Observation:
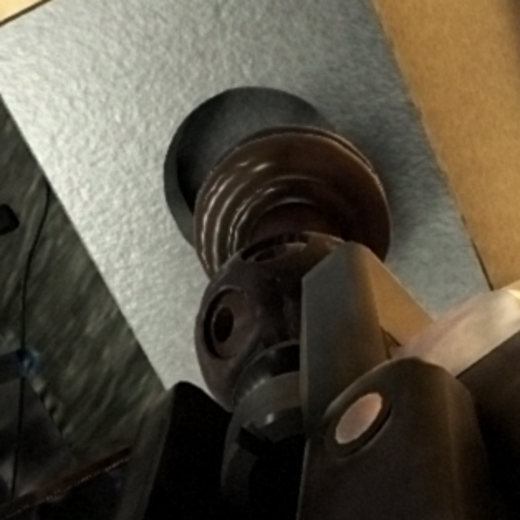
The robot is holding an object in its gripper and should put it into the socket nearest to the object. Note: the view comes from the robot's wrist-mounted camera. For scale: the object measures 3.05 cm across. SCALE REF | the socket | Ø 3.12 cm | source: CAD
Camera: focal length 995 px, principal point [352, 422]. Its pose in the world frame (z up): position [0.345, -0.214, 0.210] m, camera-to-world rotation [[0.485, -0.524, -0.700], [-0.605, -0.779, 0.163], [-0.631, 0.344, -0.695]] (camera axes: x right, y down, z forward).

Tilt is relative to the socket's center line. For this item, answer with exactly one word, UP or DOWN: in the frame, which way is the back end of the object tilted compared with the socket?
DOWN
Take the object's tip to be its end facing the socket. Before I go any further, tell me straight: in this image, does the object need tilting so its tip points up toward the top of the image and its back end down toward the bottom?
No
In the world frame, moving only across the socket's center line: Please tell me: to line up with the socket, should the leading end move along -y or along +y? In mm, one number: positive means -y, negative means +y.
-6
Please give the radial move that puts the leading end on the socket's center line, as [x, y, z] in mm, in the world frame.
[0.0, 6.0, 3.6]
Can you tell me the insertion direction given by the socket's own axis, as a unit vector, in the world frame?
[-0.43, 0.46, -0.78]
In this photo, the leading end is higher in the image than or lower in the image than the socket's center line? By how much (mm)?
lower, 4 mm
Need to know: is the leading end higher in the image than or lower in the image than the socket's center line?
lower
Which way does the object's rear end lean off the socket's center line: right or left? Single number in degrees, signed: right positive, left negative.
5
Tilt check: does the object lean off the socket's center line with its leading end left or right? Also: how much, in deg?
left, 5 degrees
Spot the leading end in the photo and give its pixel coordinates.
[291, 215]
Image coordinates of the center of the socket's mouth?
[257, 184]
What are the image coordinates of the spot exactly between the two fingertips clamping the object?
[307, 384]
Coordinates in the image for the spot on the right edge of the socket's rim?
[352, 184]
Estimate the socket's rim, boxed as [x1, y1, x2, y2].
[163, 87, 351, 275]
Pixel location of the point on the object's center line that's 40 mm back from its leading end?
[299, 320]
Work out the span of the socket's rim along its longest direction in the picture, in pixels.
193 px
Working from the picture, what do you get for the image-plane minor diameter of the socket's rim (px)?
184 px
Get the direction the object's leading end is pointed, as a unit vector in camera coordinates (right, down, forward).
[-0.08, -0.51, 0.86]
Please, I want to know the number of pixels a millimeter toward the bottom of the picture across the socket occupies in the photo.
6.1
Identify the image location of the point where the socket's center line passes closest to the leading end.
[253, 192]
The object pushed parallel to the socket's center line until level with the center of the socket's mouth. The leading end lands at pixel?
[293, 207]
